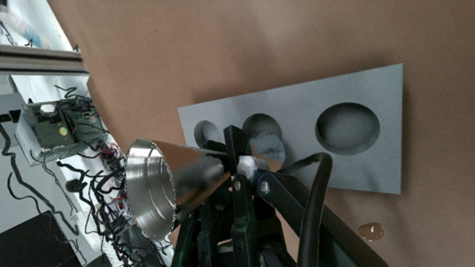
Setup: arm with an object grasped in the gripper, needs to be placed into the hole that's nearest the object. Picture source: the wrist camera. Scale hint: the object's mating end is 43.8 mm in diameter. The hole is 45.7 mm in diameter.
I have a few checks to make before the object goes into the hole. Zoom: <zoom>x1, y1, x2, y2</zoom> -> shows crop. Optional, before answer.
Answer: <zoom>90, 7, 350, 267</zoom>
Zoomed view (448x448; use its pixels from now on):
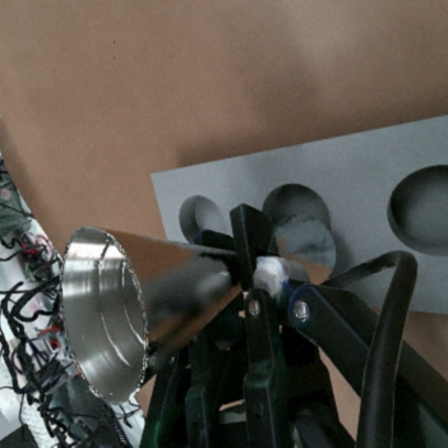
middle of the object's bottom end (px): (300, 250)
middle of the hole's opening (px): (294, 219)
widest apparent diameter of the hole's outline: 74 px
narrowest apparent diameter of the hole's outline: 65 px
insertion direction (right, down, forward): [0.49, -0.27, 0.83]
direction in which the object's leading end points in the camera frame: [0.60, -0.05, 0.80]
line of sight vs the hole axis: 28 deg
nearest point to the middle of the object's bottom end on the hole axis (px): (287, 225)
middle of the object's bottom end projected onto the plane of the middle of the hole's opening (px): (306, 244)
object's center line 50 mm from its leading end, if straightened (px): (260, 291)
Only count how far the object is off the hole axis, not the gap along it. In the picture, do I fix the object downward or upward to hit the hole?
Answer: Fix it upward in the picture.
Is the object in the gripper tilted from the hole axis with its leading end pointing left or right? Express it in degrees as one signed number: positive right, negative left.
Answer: 8
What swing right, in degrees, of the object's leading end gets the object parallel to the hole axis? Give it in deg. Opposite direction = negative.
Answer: -8
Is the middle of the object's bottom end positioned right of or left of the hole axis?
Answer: right
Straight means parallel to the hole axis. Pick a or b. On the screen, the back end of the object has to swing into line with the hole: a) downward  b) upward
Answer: a
